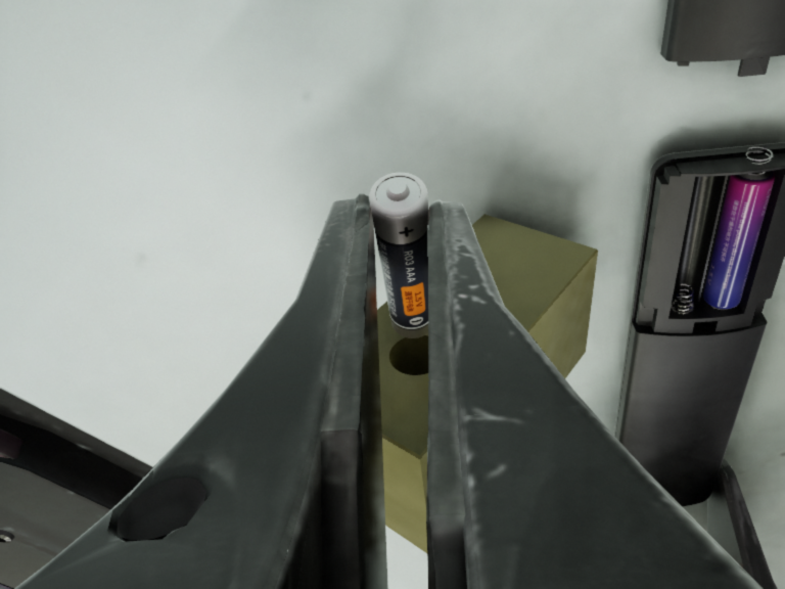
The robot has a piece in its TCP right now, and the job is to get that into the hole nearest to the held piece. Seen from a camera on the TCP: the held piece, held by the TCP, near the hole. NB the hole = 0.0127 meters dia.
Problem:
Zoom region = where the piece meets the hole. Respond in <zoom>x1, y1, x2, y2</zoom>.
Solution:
<zoom>240, 100, 570, 430</zoom>
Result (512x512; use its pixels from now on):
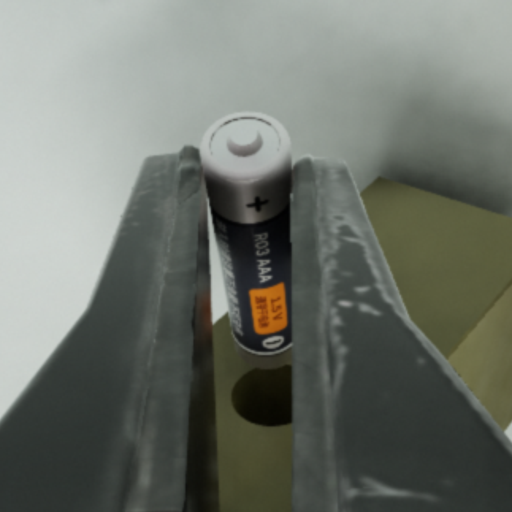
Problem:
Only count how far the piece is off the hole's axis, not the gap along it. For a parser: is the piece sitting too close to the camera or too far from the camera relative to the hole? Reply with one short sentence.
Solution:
It is too far from the camera.
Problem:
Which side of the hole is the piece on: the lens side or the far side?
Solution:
the far side
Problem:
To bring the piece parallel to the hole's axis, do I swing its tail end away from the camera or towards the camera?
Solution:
Away
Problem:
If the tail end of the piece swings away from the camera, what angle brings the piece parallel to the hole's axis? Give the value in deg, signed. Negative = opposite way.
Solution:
17
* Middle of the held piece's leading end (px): (268, 340)
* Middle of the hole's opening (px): (274, 394)
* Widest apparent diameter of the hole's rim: 87 px
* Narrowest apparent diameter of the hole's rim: 62 px
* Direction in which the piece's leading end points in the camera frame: [0.09, 0.54, 0.83]
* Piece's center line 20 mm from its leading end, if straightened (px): (256, 229)
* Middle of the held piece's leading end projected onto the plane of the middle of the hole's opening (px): (271, 367)
